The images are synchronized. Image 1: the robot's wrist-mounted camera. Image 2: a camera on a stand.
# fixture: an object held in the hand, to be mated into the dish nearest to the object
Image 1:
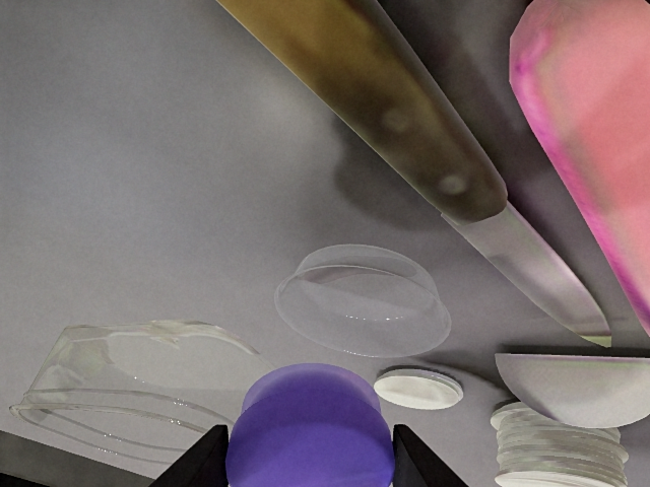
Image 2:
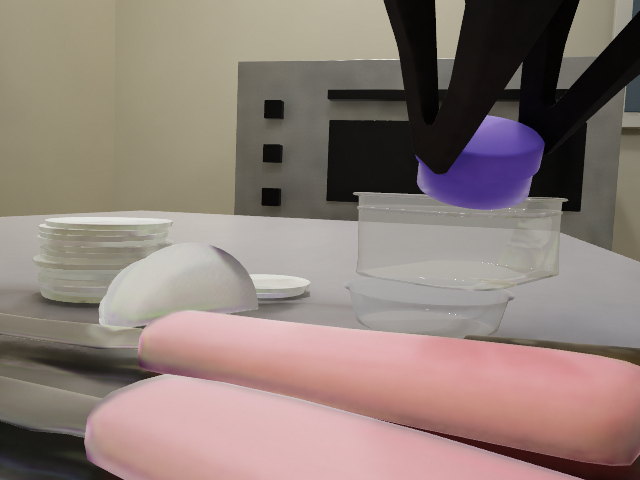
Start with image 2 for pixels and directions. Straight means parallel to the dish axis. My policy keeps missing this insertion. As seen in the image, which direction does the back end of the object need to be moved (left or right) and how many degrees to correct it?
Left, 5 degrees

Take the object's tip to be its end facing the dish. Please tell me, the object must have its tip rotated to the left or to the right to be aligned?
To the right.

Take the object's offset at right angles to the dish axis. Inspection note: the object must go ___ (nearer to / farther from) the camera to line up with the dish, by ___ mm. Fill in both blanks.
Farther from, 3.4 mm

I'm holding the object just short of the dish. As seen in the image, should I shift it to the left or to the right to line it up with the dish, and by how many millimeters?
To the left, 13.2 mm

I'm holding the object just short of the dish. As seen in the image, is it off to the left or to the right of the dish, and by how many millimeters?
To the right, 13.2 mm

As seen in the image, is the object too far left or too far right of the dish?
Too far right

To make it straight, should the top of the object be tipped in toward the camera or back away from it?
It should be tipped 25 degrees back away from the camera.

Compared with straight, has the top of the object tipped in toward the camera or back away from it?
It has tipped 25 degrees in toward the camera.
